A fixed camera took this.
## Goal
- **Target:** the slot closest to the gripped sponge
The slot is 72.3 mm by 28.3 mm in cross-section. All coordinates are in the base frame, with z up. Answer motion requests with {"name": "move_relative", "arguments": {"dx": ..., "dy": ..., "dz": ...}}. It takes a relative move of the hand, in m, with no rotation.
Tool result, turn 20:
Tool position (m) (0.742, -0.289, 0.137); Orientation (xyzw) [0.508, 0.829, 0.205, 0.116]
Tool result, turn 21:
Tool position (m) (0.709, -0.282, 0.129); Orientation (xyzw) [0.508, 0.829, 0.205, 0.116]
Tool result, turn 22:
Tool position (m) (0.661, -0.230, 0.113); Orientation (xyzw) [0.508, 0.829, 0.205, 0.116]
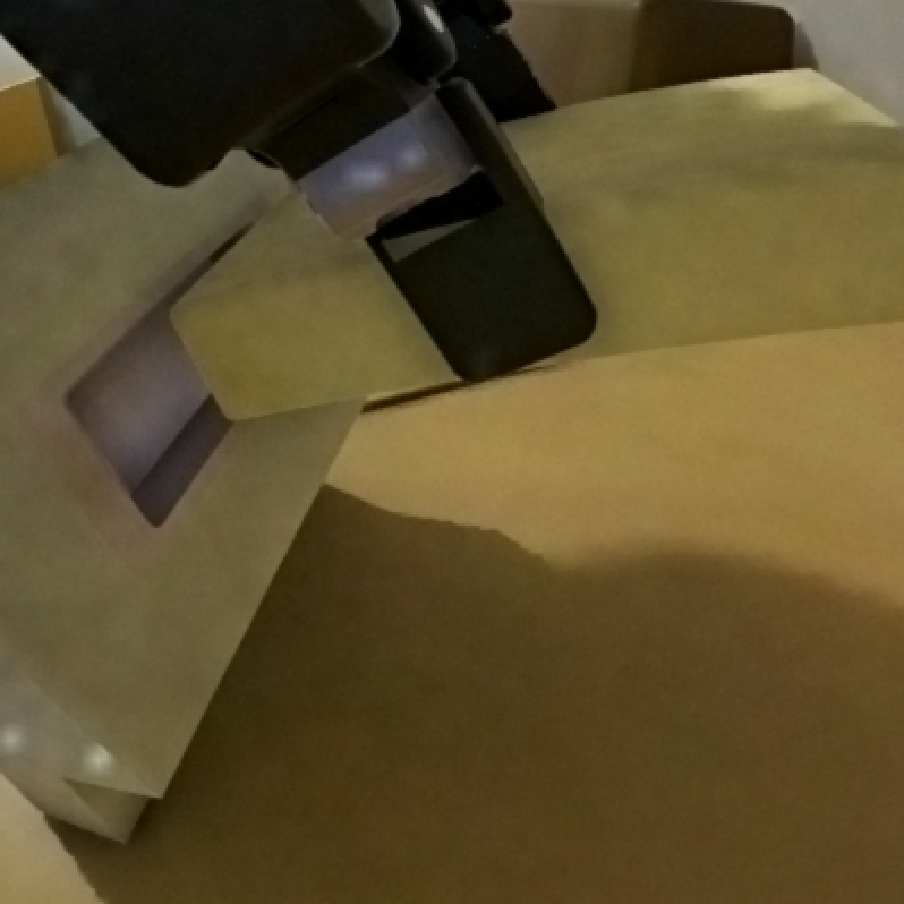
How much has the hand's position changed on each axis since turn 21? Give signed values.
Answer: (-0.048, 0.052, -0.016)

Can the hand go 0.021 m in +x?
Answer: {"name": "move_relative", "arguments": {"dx": 0.021, "dy": 0.000, "dz": 0.000}}
